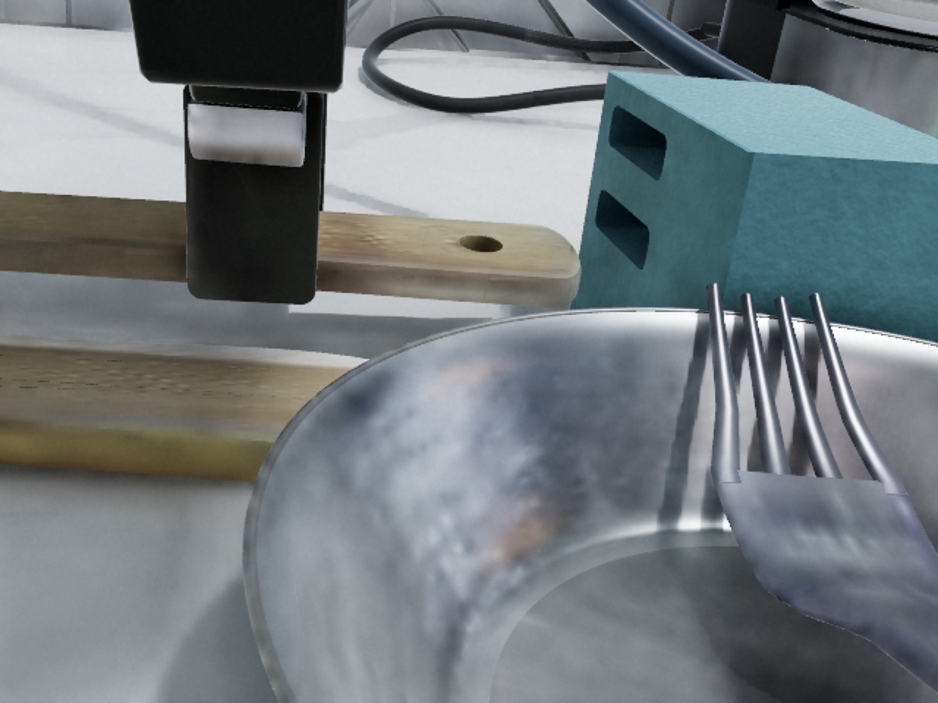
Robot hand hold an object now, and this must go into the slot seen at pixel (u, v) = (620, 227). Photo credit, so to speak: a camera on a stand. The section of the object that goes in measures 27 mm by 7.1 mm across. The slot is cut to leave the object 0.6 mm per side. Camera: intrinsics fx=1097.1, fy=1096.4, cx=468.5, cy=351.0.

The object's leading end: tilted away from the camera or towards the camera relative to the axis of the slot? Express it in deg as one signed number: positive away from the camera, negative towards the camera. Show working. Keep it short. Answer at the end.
If it were straight, the object would be seen about 71° from end-on
It's seen about 75° from end-on
Its rear end leans 75 - 71 = 4° away from the camera, so its leading end points towards the camera
Answer: -4
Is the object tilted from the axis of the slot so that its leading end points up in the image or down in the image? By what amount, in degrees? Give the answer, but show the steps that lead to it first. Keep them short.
Leading end at x=576, y=265
50 mm back along its center line: x=314, y=250
If it were straight, that would be at x=315, y=257
The difference has a component of 6.0 px up in the image
At about 5.46 px/mm, that's 6.0 / 5.46 = 1.1 mm
Its rear end leans asin(1.1 / 50) = 1° that way, so its leading end points down in the image
Answer: down, 1°
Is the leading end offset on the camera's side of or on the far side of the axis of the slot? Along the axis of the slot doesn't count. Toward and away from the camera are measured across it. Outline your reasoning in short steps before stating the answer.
Leading end at x=576, y=265, slot at x=620, y=227
Gap along the axis ≈ 7.7 mm
Pushed straight in, it lands at x=613, y=267
Its miss has a component of 4.8 px away from the camera
Scale that way ≈ 1.92 px/mm
Offset = 4.8 / 1.92 = 2.5 mm
Answer: far side
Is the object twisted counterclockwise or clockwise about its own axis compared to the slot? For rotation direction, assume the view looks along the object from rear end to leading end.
clockwise
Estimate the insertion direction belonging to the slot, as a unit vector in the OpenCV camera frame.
[0.97, 0.01, 0.24]
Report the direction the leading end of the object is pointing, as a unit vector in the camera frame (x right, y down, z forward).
[0.99, 0.04, 0.16]
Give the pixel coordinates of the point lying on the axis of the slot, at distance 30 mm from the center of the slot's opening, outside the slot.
x=468, y=220
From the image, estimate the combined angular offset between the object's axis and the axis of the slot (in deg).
5°
